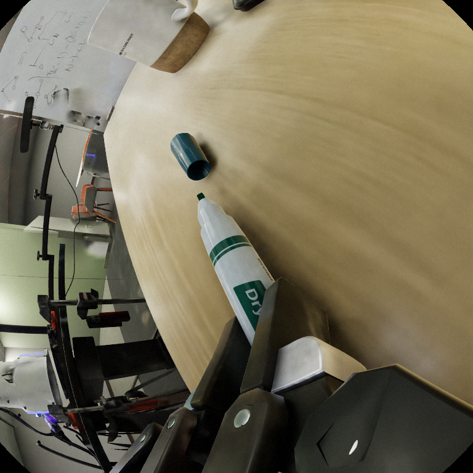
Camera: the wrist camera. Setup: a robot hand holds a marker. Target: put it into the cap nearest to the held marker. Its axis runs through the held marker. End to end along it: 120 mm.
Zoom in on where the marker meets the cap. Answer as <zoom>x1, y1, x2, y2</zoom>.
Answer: <zoom>130, 130, 240, 240</zoom>
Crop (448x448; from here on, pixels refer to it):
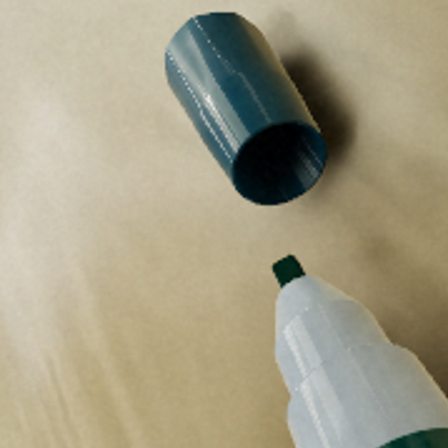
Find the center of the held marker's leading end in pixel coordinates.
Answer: (285, 263)
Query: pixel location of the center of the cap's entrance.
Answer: (280, 164)
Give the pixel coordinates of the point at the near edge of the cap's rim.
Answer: (261, 130)
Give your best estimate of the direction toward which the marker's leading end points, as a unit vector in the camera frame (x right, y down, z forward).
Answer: [-0.43, -0.72, 0.54]
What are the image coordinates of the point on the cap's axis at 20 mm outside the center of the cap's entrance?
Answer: (332, 250)
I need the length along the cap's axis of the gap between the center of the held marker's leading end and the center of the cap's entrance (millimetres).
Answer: 15.8 mm
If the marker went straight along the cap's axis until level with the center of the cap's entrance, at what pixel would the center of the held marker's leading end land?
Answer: (248, 194)
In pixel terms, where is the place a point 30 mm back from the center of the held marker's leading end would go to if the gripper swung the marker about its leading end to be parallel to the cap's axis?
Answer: (381, 438)
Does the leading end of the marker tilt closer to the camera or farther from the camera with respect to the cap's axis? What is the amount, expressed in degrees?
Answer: farther, 1°
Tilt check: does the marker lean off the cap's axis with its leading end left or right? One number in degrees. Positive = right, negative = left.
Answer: 1
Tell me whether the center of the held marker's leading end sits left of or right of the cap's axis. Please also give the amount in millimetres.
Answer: left, 5.9 mm
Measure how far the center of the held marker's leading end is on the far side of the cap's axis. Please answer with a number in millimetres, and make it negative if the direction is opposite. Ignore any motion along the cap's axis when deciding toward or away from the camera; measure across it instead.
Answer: 1.8
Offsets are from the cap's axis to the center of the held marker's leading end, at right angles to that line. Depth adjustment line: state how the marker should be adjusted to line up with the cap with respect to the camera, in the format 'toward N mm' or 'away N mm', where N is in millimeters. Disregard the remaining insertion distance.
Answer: toward 1.8 mm
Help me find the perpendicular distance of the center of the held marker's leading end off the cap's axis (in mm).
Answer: 6.1 mm
